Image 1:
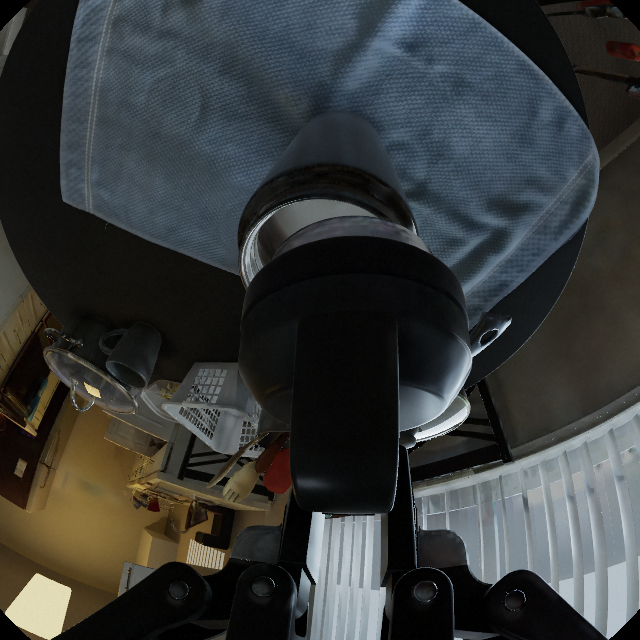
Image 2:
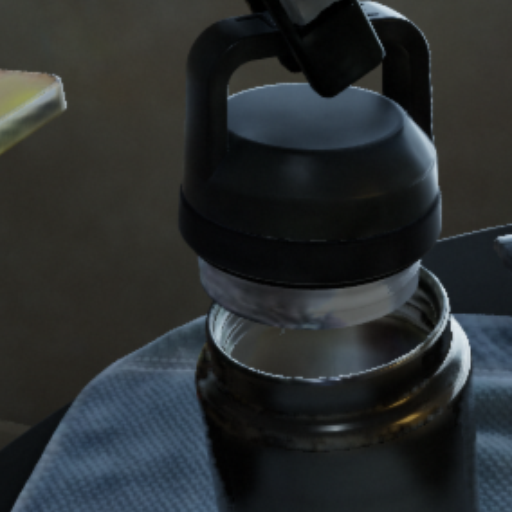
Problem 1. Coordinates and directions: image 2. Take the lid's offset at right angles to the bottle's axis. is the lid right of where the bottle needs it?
no
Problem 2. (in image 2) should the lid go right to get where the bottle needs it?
yes
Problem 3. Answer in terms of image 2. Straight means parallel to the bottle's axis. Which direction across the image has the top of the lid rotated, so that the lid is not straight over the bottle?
Right
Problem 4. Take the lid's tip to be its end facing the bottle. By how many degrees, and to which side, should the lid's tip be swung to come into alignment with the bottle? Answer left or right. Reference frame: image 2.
7 degrees, right
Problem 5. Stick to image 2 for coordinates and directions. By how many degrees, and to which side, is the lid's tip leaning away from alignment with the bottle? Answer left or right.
7 degrees, left
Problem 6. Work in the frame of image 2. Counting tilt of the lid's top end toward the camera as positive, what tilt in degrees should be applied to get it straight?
2°
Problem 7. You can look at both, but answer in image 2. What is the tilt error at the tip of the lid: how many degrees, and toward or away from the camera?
2° toward the camera
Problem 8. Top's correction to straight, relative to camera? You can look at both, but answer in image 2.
2° toward the camera.
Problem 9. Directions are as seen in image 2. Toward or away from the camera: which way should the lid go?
Toward the camera
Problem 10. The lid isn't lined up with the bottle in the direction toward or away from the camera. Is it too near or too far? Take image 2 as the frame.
Too far
